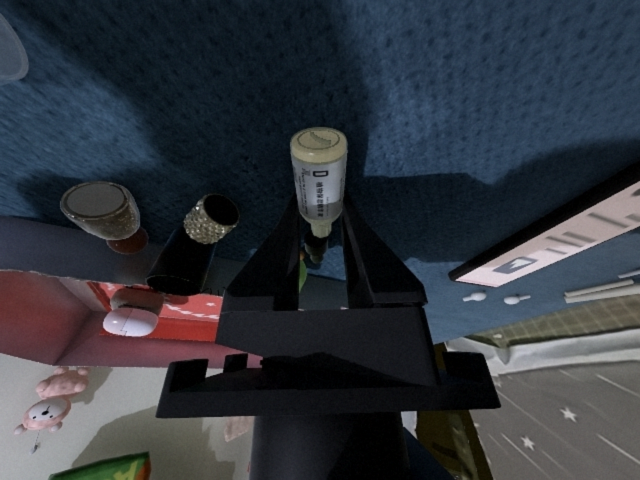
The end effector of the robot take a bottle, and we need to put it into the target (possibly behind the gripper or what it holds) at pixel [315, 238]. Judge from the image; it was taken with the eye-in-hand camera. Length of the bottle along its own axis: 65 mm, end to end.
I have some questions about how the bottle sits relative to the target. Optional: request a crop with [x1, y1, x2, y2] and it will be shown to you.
[270, 160, 380, 270]
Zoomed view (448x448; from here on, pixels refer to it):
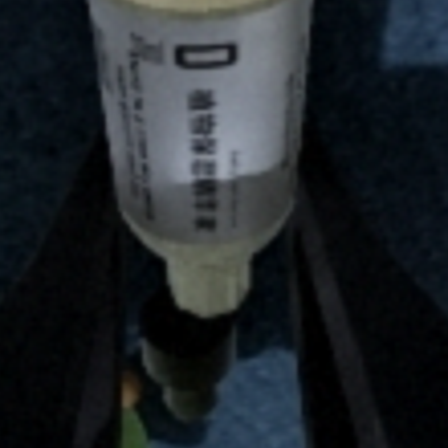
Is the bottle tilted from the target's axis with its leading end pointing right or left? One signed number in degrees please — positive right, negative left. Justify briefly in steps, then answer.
Leading end at (209,286)
50 mm back along its center line: (200,27)
If it were straight, that would be at (199,29)
The difference has a component of 1.8 px right
At about 7.82 px/mm, that's 1.8 / 7.82 = 0.2 mm
Its rear end leans asin(0.2 / 50) = 0° that way
So: 0
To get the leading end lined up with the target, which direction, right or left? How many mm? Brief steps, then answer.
Leading end at (209,286), target at (186,318)
Gap along the axis ≈ 11.5 mm
Pushed straight in, it lands at (210,327)
Its miss has a component of 23.3 px right
Scale that way ≈ 5.34 px/mm
Offset = 23.3 / 5.34 = 4.4 mm
So: left, 4.4 mm
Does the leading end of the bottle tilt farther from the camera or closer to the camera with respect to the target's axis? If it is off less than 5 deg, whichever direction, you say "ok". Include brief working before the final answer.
Leading end at (209,286)
50 mm back along its center line: (200,27)
If it were straight, that would be at (199,29)
The difference has a component of 1.6 px farther from the camera
At about 4.39 px/mm, that's 1.6 / 4.39 = 0.4 mm
Its rear end leans asin(0.4 / 50) = 0° that way
So: ok
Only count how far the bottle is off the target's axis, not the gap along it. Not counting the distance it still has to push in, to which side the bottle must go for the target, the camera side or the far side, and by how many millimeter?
To the far side, 2.5 mm.
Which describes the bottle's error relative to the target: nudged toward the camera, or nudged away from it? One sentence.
It's nudged toward the camera.
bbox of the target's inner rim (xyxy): [146, 287, 228, 351]
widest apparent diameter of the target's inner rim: 82 px
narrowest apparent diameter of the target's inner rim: 64 px
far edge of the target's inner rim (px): (185,286)
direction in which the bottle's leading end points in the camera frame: [0.03, 0.63, 0.78]
